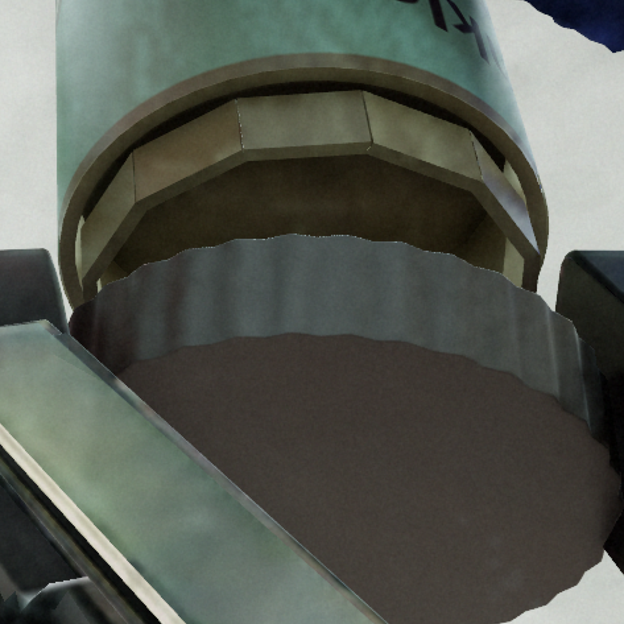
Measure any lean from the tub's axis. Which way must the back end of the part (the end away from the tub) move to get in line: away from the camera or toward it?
Toward it
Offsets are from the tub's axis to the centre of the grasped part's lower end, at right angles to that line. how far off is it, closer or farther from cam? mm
closer, 2 mm
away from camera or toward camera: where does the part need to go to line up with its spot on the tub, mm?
away from camera, 2 mm
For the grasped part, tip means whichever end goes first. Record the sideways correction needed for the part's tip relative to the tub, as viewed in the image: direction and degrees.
Left, 6°
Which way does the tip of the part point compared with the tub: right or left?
Right
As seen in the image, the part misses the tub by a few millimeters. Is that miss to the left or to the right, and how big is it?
To the left, 1 mm
